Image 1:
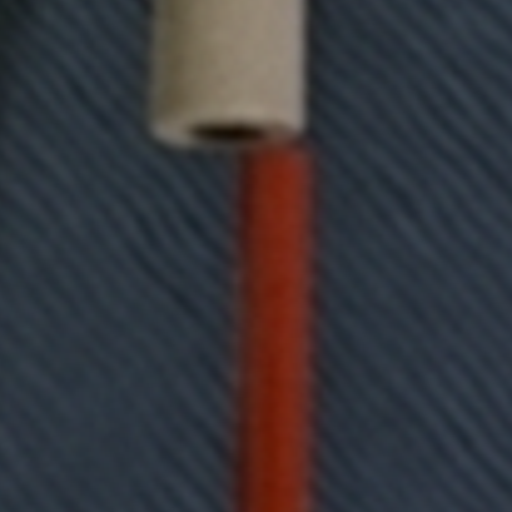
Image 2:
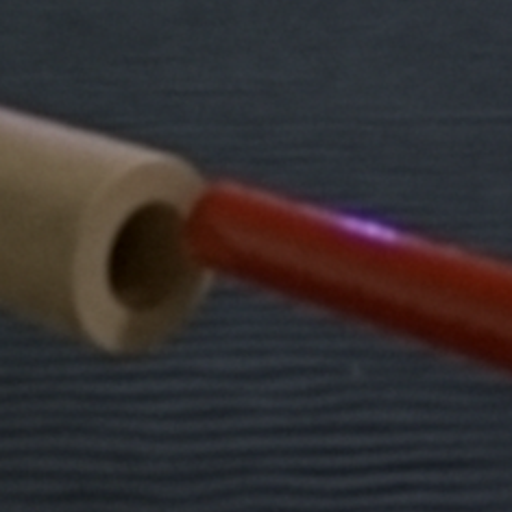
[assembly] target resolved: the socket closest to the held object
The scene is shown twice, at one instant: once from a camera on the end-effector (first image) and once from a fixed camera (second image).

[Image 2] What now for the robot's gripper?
Shift the held object 4 mm down in the image and 4 mm closer to the camera. Then push it straight in.

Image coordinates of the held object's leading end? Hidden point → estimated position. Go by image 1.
(273,155)

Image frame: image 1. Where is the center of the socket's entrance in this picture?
(226,132)

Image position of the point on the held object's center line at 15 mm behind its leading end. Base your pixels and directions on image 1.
(272,294)

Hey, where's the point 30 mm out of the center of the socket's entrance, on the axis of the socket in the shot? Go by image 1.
(220,416)

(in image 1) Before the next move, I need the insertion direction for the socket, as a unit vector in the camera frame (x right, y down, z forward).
[0.01, -0.96, 0.28]

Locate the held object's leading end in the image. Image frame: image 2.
(214,226)

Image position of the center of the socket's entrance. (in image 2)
(149,256)

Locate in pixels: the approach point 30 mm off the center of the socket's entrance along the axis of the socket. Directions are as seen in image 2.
(441,354)

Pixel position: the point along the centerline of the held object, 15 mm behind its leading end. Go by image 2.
(353,270)

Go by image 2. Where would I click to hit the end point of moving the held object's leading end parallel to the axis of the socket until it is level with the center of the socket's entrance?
(192,219)

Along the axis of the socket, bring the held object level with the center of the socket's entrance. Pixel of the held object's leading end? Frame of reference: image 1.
(274,131)
